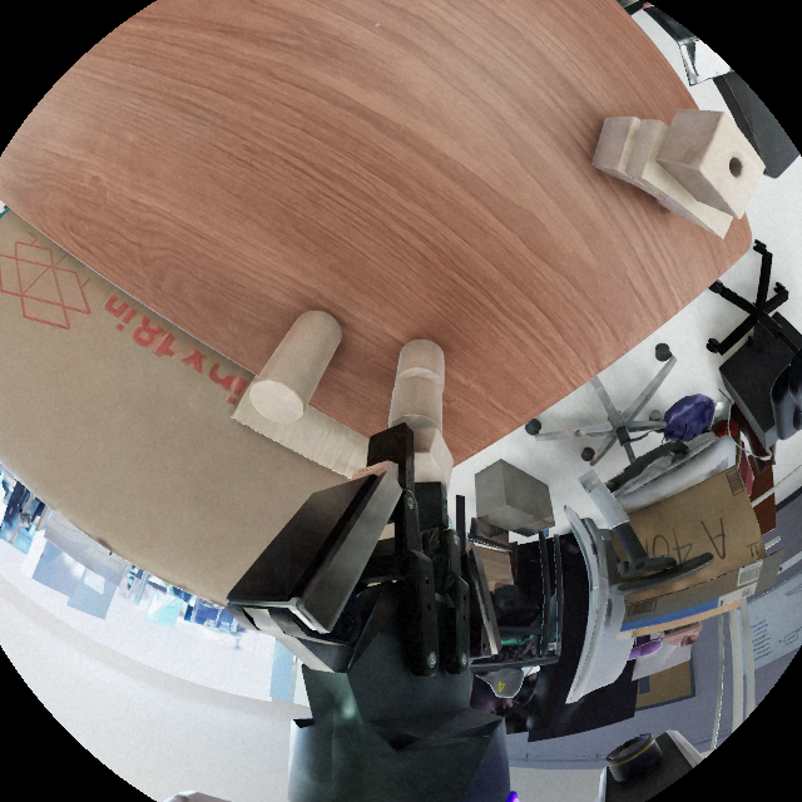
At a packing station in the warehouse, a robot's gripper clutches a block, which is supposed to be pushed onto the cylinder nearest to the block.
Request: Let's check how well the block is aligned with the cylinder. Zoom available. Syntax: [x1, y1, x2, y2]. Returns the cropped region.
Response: [350, 370, 480, 500]
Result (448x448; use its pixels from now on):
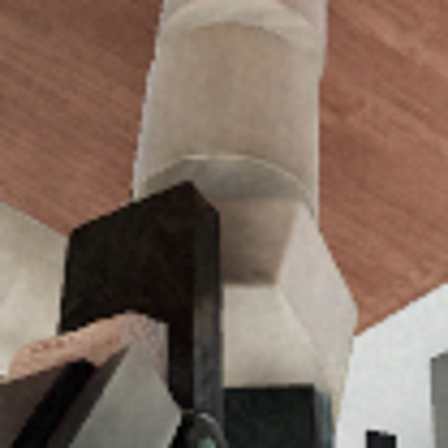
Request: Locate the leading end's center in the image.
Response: (242, 257)
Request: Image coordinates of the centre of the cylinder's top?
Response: (223, 221)
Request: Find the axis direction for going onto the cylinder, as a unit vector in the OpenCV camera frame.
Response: [0.08, -0.69, 0.72]
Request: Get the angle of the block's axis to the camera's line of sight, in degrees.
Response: 60°
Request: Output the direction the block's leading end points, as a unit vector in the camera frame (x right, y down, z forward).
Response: [0.29, -0.75, 0.60]
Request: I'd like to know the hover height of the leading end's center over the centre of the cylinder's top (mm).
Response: 6 mm
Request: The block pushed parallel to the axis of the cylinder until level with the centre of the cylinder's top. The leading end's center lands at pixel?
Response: (244, 225)
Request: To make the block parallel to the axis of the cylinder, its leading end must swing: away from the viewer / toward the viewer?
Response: Away
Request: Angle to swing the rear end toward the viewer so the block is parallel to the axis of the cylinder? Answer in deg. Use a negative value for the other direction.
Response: +7
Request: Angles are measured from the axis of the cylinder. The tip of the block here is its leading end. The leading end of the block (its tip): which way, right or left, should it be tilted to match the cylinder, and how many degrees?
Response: Left, 12°
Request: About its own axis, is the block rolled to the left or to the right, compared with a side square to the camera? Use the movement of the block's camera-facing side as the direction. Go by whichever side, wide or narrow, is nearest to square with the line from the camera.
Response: Left
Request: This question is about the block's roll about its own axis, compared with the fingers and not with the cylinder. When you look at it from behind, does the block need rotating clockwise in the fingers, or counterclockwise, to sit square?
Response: counterclockwise
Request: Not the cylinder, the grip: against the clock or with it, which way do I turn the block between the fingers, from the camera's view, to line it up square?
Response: against
